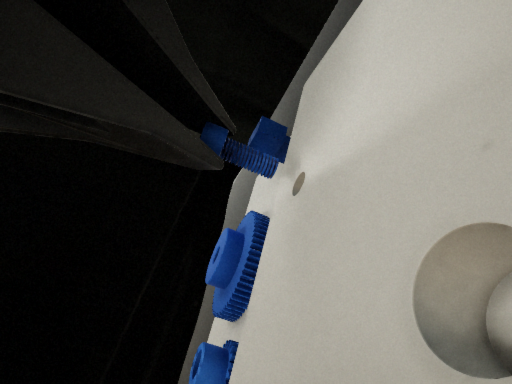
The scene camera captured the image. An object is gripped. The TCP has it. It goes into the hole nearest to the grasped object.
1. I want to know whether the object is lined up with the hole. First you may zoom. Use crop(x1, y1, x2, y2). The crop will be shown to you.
crop(170, 90, 340, 260)
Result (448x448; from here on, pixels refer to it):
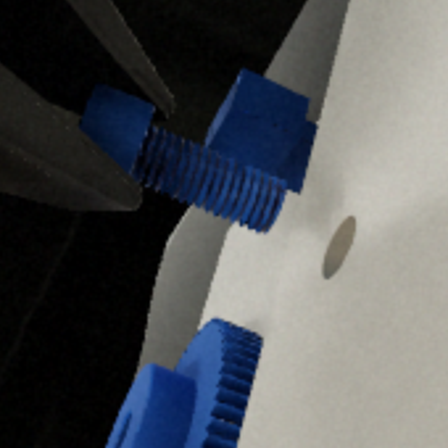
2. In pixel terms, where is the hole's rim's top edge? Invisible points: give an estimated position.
(351, 215)
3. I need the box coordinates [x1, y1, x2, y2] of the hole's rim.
[321, 216, 355, 278]
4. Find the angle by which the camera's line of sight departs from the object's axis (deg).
78°
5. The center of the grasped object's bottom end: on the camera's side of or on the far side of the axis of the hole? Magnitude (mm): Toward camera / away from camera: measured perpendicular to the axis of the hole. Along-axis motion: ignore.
Far side, 4.8 mm
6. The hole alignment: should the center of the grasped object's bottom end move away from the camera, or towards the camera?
Towards
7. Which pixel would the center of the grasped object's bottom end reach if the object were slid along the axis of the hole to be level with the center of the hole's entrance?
(332, 233)
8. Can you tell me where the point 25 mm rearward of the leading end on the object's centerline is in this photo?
(102, 138)
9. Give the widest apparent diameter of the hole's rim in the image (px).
67 px
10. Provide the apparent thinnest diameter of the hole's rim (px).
21 px
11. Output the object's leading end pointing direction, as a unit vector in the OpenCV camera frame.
[0.92, 0.35, 0.19]
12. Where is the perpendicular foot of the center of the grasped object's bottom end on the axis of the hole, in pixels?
(277, 220)
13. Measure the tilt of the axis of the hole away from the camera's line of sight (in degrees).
72°
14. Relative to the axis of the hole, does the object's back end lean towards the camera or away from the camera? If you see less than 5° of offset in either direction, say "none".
none
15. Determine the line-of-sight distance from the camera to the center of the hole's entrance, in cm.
10.6 cm
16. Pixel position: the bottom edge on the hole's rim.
(324, 277)
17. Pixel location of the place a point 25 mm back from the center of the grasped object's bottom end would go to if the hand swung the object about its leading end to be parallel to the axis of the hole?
(103, 134)
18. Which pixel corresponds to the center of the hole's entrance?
(337, 247)
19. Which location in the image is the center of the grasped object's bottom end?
(274, 208)
